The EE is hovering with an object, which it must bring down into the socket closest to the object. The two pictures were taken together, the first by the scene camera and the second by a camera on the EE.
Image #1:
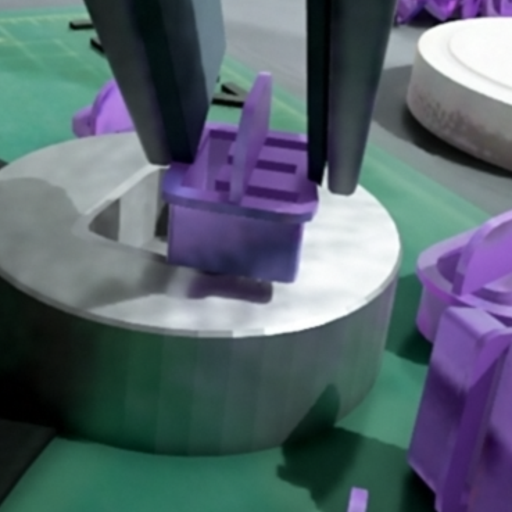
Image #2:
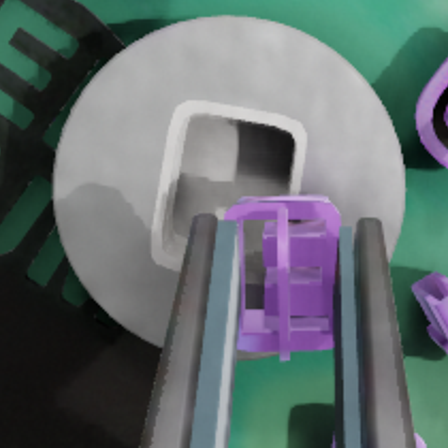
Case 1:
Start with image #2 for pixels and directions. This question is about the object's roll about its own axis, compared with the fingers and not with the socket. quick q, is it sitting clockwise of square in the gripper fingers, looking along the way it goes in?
no

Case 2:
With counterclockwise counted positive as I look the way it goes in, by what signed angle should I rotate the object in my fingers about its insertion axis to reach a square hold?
-2.5°

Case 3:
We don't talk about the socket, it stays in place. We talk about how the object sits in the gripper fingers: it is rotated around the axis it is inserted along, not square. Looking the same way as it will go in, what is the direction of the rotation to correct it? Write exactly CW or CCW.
CW

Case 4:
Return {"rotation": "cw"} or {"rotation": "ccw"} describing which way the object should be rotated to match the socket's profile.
{"rotation": "cw"}

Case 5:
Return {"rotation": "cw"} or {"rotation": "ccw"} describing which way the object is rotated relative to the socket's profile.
{"rotation": "ccw"}

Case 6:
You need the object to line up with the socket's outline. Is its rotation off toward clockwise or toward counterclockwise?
It's off toward counterclockwise.

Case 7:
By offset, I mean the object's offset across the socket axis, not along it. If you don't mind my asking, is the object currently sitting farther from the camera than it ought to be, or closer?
farther

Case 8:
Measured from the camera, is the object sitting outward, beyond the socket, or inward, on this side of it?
Outward

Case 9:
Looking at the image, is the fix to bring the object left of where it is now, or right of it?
The fix is to bring it left.

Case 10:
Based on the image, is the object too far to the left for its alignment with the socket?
No
